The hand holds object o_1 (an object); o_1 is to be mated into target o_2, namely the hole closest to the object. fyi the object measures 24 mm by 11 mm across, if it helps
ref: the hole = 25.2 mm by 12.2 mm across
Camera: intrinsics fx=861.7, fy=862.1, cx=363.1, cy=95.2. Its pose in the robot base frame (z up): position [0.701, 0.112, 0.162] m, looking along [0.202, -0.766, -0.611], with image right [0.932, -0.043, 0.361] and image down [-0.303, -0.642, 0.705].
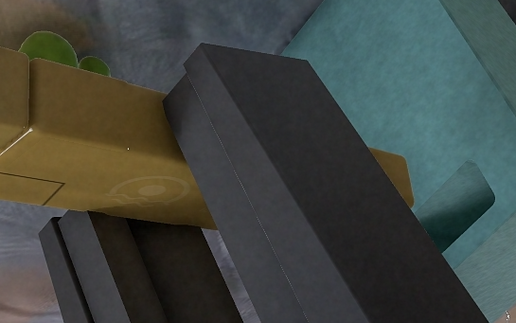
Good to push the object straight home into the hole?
Not yet. Twist the object 18° counterclockwise, as seen from its tail end. Then push it straight in.

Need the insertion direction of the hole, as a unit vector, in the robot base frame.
[0.73, -0.68, 0.00]

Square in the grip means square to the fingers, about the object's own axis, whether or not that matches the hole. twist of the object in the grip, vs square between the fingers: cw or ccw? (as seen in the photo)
cw

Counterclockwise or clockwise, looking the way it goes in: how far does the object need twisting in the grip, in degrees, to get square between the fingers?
counterclockwise, 15 degrees

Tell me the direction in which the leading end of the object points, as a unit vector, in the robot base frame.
[0.71, -0.70, -0.02]

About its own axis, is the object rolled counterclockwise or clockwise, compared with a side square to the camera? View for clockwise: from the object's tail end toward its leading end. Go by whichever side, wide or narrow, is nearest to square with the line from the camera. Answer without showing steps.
Counterclockwise

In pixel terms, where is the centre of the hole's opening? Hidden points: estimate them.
(445, 215)

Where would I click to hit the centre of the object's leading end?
(368, 202)

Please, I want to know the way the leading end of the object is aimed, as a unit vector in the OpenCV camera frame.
[0.69, 0.22, 0.69]

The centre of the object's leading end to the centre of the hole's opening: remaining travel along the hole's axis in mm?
23.2 mm

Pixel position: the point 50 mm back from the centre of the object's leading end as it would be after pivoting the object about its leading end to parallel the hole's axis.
(141, 161)

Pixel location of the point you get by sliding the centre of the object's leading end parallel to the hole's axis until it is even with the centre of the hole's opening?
(446, 217)
